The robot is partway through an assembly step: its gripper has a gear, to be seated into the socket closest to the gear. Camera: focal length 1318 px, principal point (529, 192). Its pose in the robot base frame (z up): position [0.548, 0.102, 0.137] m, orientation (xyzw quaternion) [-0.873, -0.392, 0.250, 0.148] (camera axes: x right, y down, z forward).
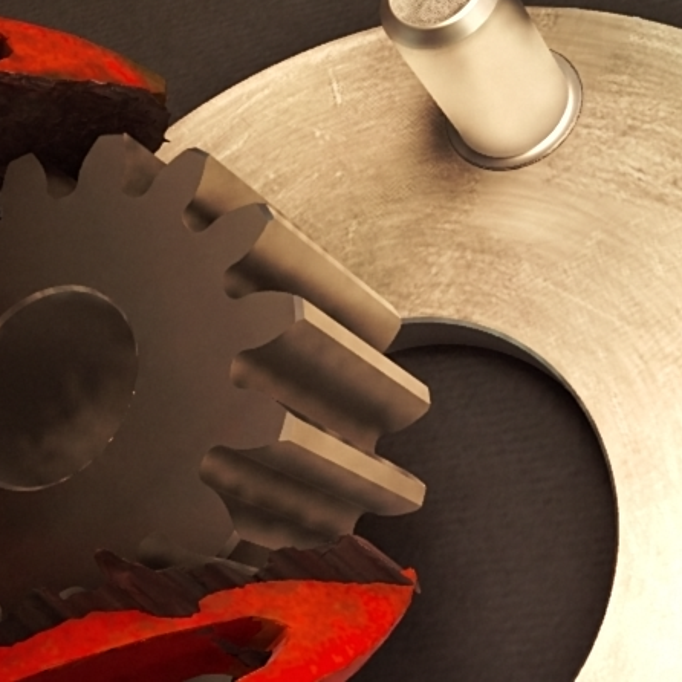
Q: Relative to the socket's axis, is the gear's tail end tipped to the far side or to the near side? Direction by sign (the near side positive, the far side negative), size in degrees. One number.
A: 3

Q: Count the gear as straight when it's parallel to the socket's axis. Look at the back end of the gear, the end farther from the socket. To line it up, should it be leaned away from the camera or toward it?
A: Away

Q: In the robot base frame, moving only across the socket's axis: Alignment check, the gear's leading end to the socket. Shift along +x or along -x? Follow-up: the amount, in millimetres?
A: +x, 4.6 mm

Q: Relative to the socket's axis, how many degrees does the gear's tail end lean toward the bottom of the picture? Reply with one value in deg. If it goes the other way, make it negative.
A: 3

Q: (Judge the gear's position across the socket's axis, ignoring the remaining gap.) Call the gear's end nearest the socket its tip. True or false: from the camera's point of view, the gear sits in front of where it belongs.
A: False

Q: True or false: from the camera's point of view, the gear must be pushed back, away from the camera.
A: False

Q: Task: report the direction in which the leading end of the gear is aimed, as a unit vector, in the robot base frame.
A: [-0.06, 0.03, -1.00]

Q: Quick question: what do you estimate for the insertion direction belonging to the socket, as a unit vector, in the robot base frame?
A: [0.00, 0.00, -1.00]

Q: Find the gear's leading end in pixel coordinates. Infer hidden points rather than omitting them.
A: (218, 458)

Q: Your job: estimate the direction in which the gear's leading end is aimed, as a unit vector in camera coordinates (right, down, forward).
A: [0.31, 0.39, 0.87]

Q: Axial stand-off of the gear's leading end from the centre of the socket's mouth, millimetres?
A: 26.3 mm

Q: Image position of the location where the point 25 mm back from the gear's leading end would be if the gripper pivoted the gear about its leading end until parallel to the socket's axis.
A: (48, 365)

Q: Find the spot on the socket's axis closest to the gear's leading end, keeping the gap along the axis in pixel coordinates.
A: (267, 473)

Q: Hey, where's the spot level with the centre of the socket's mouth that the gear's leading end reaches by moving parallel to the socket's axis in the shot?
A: (343, 528)
